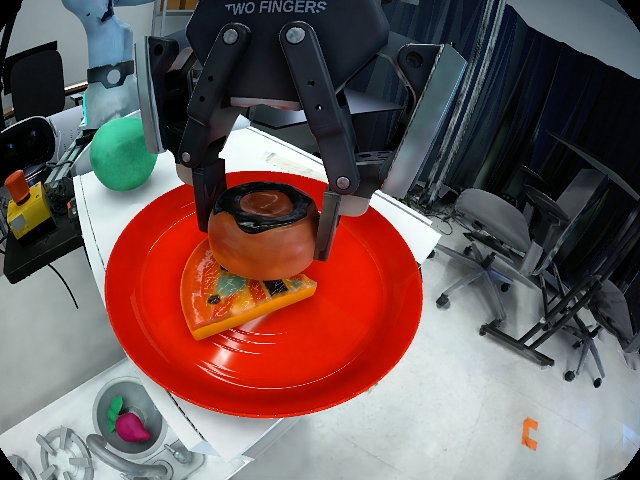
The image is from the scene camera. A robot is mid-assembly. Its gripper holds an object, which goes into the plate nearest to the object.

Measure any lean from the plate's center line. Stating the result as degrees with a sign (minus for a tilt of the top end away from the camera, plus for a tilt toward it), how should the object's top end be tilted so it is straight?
+5.5°
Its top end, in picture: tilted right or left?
left
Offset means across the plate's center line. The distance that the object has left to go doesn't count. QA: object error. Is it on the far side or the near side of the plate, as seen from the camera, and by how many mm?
Near side, 2 mm
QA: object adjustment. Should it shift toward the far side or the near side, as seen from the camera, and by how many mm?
Far side, 2 mm
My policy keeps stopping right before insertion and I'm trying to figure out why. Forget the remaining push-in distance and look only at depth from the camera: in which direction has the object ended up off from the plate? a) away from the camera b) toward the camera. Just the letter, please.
b
